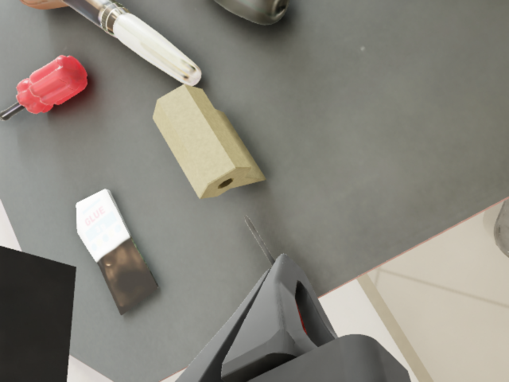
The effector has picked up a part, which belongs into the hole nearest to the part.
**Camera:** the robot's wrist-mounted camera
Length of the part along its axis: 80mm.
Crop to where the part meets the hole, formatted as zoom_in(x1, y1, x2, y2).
zoom_in(170, 160, 290, 280)
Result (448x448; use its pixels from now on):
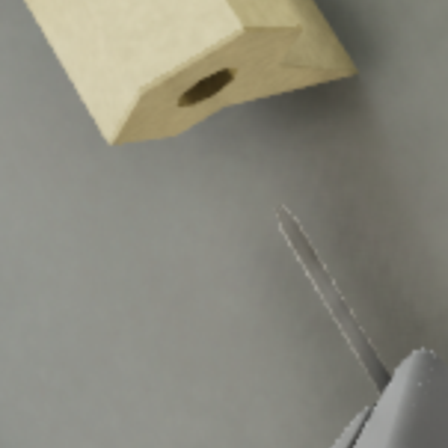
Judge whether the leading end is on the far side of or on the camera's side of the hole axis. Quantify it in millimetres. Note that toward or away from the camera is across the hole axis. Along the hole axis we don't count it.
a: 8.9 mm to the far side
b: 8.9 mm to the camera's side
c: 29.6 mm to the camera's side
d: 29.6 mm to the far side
a
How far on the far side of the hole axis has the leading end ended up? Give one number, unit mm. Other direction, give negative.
8.9
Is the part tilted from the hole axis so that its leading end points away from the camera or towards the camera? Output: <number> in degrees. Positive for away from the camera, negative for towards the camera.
0.3
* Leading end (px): (276,204)
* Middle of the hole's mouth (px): (207,87)
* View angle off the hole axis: 74.0 deg
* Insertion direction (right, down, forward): [-0.51, -0.83, 0.22]
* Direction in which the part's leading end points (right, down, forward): [-0.51, -0.83, 0.23]
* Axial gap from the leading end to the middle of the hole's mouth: 14.5 mm
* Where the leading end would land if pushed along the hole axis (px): (216,105)
